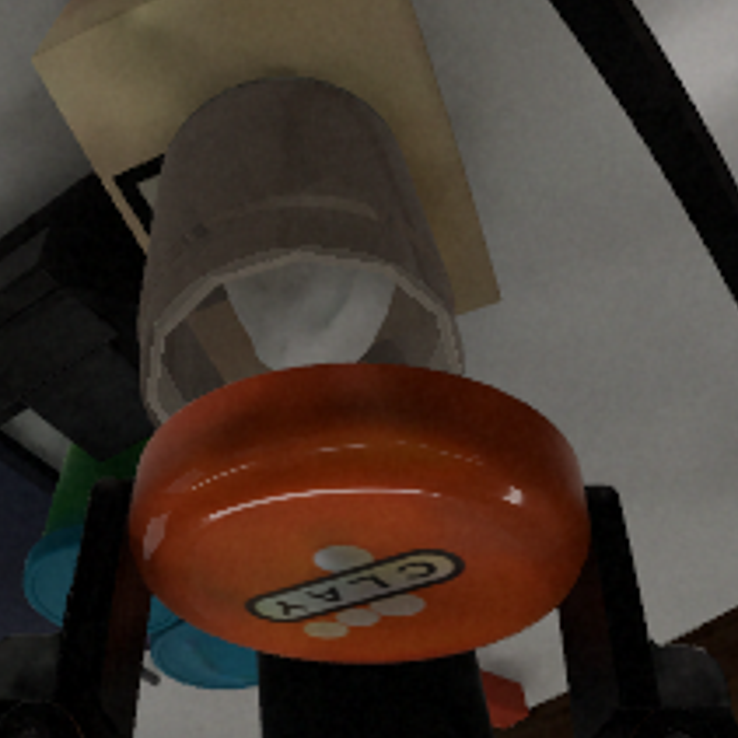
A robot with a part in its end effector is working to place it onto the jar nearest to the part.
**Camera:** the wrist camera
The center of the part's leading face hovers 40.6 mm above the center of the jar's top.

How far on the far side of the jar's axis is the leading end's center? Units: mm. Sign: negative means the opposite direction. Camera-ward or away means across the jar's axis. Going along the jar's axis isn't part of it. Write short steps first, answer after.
Leading end at [359, 506], jar at [305, 386]
Gap along the axis ≈ 40.6 mm
Pushed straight on, it lands at [334, 347]
Its miss has a component of 34.6 px towards the camera
Scale that way ≈ 3.74 px/mm
Offset = 34.6 / 3.74 = 9.3 mm
Answer: -9.3

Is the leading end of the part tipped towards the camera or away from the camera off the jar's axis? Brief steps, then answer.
If it were straight, the part would be seen about 51° from end-on
It's seen about 59° from end-on
Its back end leans 59 - 51 = 8° away from the camera, so its leading end points towards the camera
Answer: towards

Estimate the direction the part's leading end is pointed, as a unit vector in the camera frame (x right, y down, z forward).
[0.03, -0.81, 0.59]

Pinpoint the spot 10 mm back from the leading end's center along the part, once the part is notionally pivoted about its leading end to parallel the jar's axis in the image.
[366, 556]
